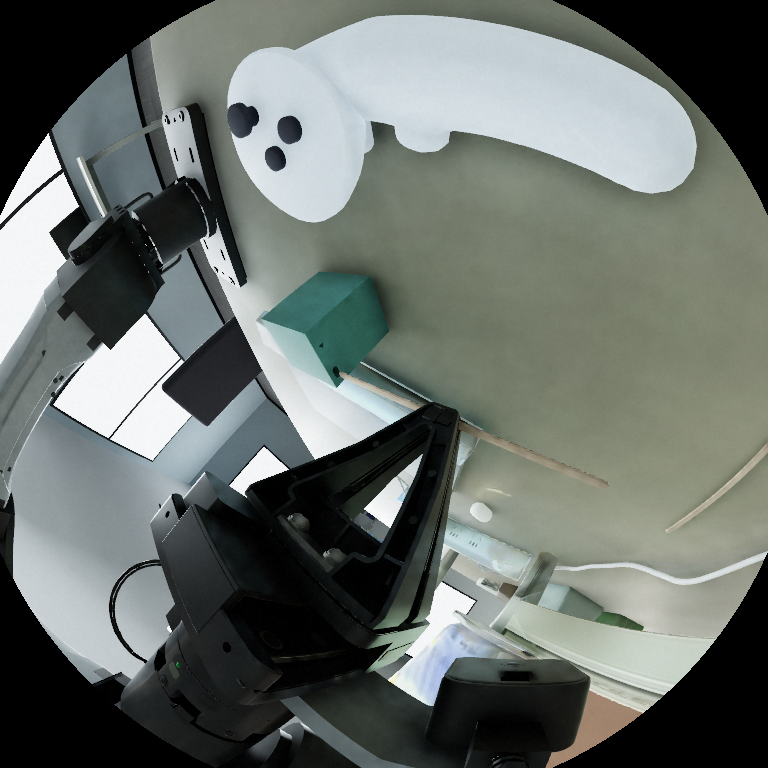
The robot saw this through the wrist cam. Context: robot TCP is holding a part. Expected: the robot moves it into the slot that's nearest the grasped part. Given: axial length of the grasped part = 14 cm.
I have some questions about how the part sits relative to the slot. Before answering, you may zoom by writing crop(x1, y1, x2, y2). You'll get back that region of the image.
crop(300, 340, 400, 440)
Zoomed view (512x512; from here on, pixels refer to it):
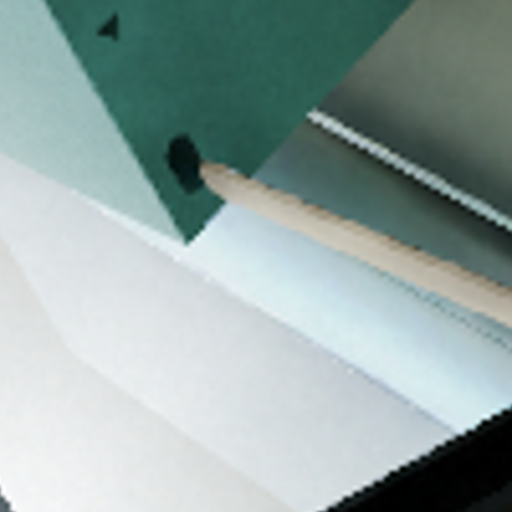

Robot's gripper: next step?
Tilt the part's back end 7° farther from the camera, pivoting on its leading end. Then guide it straight in.
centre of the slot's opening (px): [186, 164]
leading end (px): [205, 174]
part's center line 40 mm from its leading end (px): [468, 287]
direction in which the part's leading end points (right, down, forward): [-0.71, -0.28, 0.65]
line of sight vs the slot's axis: 47°
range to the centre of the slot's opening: 16.6 cm
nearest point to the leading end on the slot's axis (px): [205, 172]
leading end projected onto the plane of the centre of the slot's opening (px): [186, 166]
